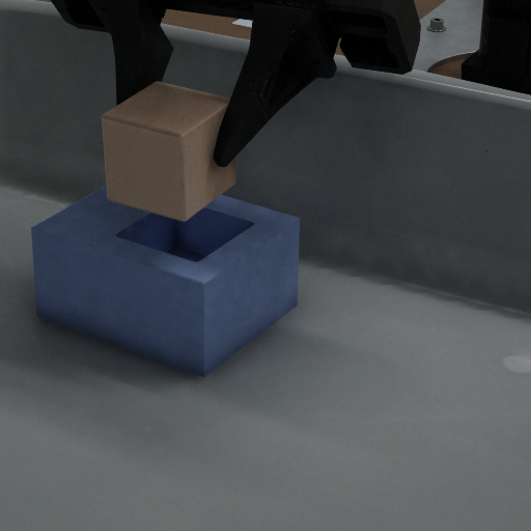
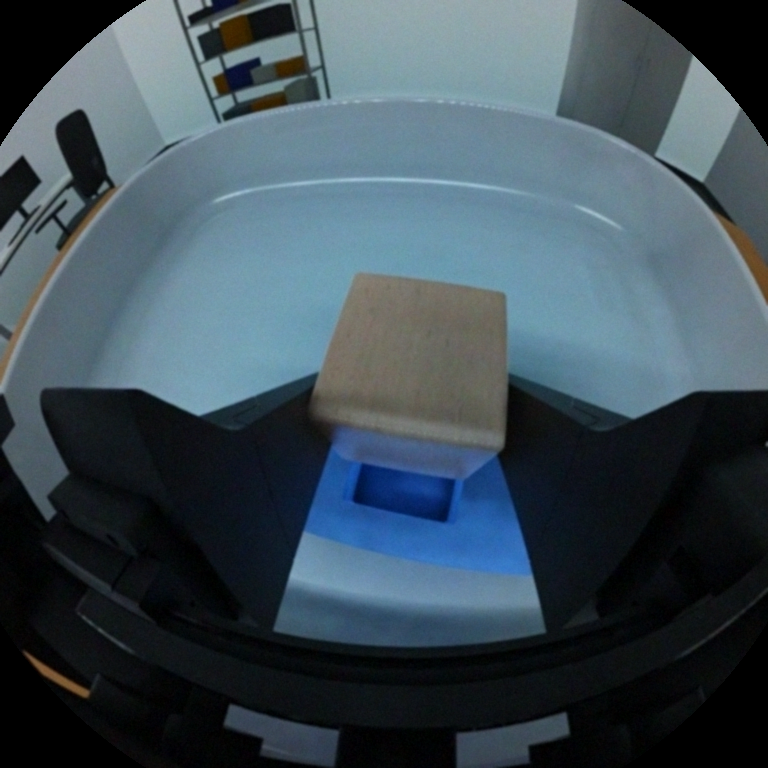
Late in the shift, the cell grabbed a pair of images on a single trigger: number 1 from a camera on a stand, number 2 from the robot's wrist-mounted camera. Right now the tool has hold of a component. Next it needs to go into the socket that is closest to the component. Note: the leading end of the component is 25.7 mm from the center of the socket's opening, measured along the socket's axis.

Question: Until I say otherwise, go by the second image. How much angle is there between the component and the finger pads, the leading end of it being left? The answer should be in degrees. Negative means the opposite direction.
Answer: 0
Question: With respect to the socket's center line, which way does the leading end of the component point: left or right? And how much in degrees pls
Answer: Left, 1°
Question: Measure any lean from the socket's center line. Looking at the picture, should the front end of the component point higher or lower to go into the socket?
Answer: higher
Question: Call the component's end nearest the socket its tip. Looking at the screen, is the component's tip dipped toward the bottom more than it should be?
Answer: Yes
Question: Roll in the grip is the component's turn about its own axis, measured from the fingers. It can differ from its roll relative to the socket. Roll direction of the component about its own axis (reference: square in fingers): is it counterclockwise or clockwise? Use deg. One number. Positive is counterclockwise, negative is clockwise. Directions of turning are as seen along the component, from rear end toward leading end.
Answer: -10
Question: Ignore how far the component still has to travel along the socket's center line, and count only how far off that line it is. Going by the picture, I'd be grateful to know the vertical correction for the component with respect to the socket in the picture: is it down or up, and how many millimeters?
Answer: Down, 13.3 mm
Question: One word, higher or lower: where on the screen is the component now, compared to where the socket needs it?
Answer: higher
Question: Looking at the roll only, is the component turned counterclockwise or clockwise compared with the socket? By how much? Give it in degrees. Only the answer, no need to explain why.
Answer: Counterclockwise, 2°
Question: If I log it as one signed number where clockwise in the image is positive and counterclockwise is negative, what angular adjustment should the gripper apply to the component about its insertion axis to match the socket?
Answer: 2°
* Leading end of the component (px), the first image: [172, 192]
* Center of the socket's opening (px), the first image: [185, 229]
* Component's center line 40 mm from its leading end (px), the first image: [168, 116]
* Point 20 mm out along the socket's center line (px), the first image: [185, 192]
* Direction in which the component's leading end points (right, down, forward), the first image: [0.01, 0.86, 0.50]
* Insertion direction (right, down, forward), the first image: [-0.02, 0.88, 0.47]
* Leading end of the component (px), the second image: [413, 410]
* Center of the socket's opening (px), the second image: [410, 457]
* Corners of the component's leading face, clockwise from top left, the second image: [368, 350], [477, 366], [465, 481], [340, 459]
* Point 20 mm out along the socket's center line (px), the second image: [411, 448]
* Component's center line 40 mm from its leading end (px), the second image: [418, 354]
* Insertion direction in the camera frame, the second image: [0.07, 0.39, 0.92]
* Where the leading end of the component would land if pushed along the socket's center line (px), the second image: [412, 428]
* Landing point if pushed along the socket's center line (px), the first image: [173, 240]
